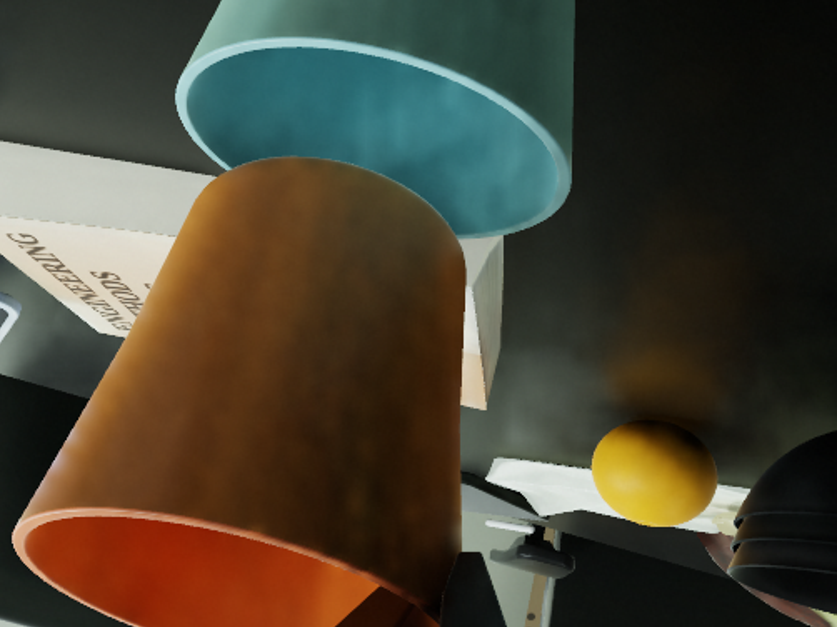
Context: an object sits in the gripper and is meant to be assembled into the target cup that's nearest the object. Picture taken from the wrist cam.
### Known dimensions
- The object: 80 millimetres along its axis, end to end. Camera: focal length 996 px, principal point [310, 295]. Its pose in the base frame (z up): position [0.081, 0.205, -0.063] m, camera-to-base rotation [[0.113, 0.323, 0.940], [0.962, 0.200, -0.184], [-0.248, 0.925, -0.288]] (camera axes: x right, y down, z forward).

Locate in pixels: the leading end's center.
[329, 240]

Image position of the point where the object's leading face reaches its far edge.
[313, 306]

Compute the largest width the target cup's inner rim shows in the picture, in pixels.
380

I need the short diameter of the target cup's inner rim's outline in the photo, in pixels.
165

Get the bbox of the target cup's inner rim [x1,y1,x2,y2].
[186, 47, 557, 235]

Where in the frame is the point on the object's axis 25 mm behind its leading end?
[304, 337]

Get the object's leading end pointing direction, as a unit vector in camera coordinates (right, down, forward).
[0.22, -0.82, 0.54]

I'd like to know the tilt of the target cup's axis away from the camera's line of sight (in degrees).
64.7

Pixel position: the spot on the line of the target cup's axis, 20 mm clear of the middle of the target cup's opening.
[343, 248]

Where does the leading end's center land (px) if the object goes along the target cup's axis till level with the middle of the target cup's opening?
[342, 193]

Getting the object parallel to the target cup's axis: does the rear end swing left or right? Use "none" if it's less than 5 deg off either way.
none

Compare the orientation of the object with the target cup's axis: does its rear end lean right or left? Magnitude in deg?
0.4 deg right

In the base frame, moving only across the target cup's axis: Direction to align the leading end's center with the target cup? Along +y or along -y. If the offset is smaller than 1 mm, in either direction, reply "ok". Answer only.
+y

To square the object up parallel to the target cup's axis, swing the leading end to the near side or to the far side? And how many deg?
15.6 deg to the near side

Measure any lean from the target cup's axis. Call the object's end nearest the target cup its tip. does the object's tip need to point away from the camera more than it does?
no

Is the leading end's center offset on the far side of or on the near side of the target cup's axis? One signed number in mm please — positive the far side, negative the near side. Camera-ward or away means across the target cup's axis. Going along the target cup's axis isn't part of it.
21.5

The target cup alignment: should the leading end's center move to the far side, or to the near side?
Near side

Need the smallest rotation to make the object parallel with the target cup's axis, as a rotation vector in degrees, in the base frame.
[3, 15, 0]

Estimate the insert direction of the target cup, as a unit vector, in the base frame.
[0.00, 0.00, -1.00]

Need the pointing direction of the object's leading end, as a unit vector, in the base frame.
[0.26, -0.06, -0.96]

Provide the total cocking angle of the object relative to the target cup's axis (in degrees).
15.6
